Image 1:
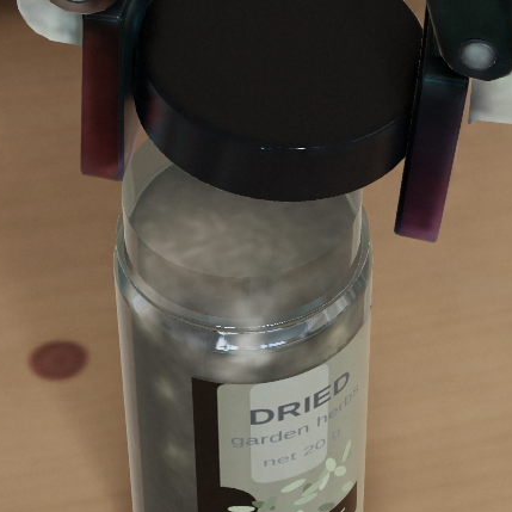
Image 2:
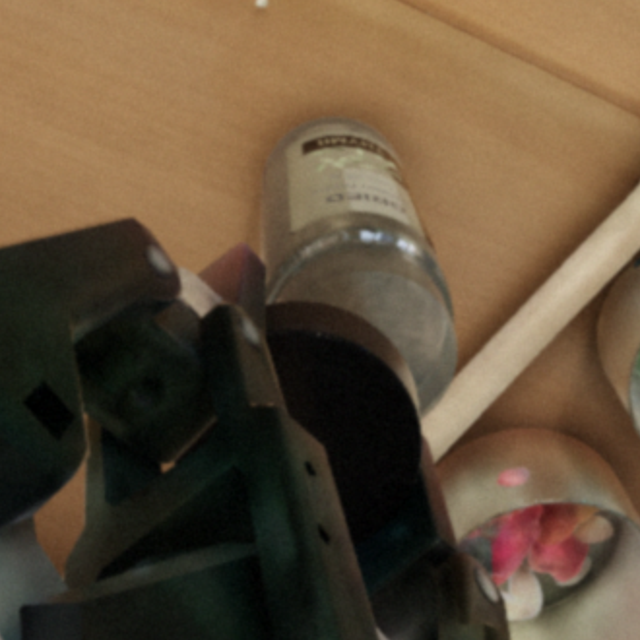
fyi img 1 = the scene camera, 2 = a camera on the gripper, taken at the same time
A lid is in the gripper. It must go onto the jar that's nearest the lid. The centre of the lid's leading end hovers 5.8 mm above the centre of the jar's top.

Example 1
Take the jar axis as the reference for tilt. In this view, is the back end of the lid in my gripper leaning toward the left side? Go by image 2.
Yes
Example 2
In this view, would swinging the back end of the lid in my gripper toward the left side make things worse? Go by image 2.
Yes
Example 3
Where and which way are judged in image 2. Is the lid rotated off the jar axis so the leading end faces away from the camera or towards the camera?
Away
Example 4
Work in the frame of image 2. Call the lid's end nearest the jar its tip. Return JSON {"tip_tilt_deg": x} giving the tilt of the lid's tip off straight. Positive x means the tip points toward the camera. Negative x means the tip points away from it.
{"tip_tilt_deg": -4}
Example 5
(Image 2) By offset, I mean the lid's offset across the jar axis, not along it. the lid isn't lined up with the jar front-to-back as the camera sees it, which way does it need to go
forward, toward the camera
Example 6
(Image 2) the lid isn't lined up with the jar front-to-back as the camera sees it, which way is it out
back, away from the camera
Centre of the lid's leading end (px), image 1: x=278, y=98
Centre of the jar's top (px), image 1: x=241, y=188
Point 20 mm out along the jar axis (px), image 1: x=239, y=89
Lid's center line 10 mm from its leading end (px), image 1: x=284, y=48
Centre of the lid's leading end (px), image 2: x=299, y=411
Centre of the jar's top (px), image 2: x=364, y=357
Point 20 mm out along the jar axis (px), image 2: x=376, y=427
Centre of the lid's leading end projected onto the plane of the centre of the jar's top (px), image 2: x=298, y=391
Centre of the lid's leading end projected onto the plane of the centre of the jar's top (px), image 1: x=278, y=126
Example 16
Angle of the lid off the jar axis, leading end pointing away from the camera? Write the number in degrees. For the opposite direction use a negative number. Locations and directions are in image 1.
0
